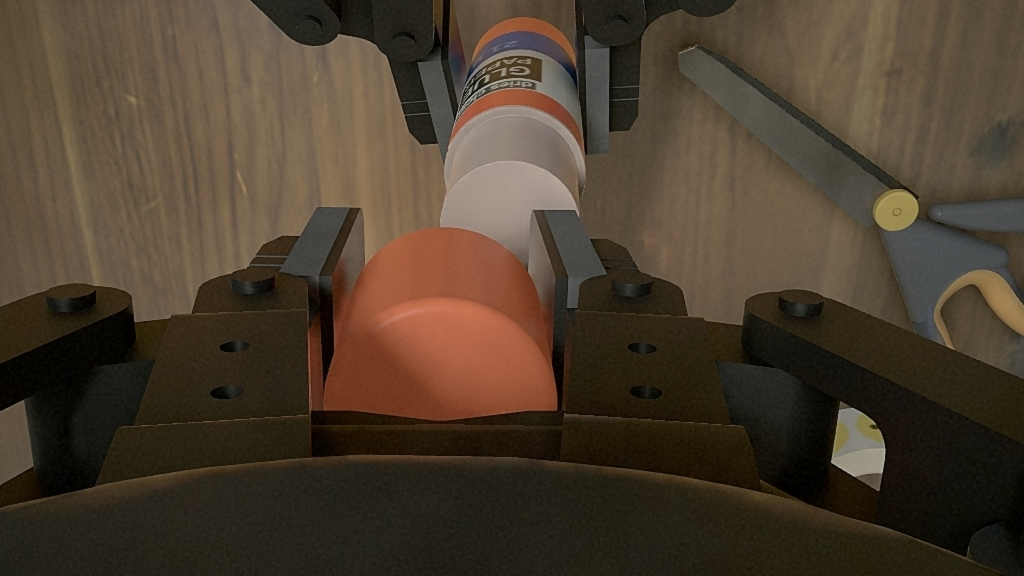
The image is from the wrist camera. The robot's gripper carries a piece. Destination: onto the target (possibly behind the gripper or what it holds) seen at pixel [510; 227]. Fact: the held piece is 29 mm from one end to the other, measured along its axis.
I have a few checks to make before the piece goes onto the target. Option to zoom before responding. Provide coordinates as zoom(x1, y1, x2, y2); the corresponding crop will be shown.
zoom(160, 60, 610, 510)
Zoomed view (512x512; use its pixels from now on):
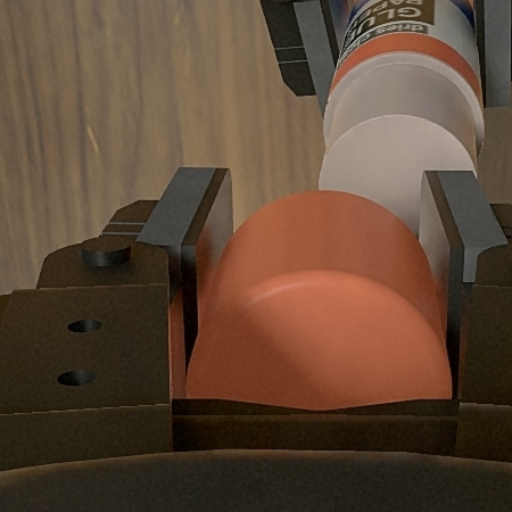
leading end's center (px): (324, 295)
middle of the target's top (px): (398, 190)
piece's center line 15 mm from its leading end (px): (322, 344)
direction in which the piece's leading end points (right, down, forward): [-0.05, -0.33, 0.94]
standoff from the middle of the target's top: 32.4 mm
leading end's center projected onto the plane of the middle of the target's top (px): (345, 187)
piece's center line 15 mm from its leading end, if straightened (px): (311, 361)
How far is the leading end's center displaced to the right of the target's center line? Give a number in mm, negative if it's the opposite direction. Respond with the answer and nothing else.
-7.9
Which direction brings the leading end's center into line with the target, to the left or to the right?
right
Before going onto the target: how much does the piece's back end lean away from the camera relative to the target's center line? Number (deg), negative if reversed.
-9
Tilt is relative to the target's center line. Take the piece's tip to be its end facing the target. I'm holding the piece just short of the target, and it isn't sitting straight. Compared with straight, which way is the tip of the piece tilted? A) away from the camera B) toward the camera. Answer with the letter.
A
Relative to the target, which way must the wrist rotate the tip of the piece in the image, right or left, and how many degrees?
Right, 3 degrees
